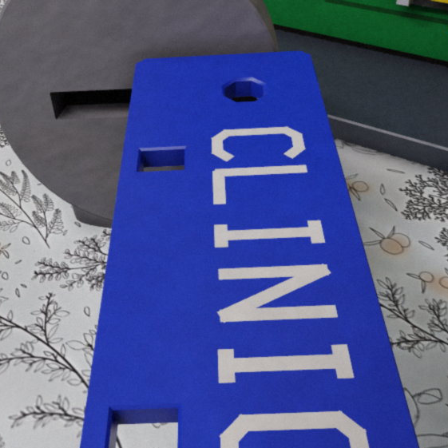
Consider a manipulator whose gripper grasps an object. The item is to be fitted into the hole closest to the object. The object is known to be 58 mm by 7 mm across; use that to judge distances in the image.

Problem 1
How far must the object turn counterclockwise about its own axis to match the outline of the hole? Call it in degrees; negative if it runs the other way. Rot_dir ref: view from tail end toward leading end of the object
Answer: 1
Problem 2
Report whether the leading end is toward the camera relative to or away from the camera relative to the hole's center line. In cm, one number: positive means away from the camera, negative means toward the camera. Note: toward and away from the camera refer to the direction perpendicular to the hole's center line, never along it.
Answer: -2.5
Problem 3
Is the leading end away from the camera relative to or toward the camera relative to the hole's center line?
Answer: Toward
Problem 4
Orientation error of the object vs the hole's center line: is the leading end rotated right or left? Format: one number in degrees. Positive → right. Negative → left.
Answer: -8
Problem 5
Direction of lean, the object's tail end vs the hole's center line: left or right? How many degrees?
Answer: Right, 8°
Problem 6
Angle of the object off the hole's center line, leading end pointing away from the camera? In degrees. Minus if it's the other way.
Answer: -11
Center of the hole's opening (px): (135, 102)
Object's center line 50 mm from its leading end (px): (228, 156)
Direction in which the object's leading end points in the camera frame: [-0.02, -0.72, 0.70]
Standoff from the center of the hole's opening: 0.4 cm
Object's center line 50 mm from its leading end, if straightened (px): (215, 121)
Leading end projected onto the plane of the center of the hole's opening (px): (223, 60)
